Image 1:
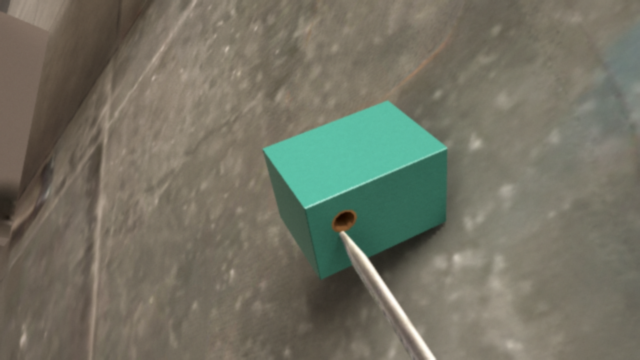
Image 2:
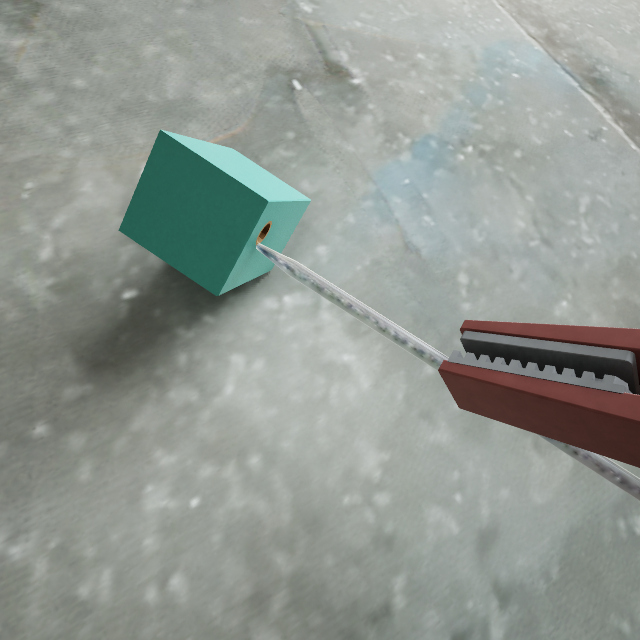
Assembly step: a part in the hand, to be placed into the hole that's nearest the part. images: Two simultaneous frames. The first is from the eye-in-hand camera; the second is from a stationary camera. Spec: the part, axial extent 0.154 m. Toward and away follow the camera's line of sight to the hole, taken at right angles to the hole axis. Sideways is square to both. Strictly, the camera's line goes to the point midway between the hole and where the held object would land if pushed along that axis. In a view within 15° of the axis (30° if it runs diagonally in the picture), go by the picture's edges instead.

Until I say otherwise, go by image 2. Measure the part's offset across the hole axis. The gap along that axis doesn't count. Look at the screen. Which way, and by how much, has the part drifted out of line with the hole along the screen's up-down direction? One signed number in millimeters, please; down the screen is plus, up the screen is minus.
+5 mm
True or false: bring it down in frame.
False
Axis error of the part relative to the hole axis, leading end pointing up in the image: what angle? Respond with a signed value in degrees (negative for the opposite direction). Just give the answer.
-1
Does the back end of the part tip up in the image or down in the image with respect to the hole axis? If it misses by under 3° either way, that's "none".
none
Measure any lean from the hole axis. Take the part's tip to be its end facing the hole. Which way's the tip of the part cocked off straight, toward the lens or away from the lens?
Away
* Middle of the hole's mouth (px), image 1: (344, 221)
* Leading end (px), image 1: (341, 233)
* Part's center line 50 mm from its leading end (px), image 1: (418, 350)
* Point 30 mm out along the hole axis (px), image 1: (392, 282)
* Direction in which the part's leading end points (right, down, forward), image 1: [-0.36, -0.52, 0.78]
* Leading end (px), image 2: (257, 245)
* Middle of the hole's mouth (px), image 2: (263, 233)
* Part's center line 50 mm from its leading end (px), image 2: (388, 329)
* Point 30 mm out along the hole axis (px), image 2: (340, 284)
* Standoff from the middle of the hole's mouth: 1 mm
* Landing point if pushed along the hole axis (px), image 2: (255, 244)
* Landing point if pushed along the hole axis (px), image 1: (341, 232)
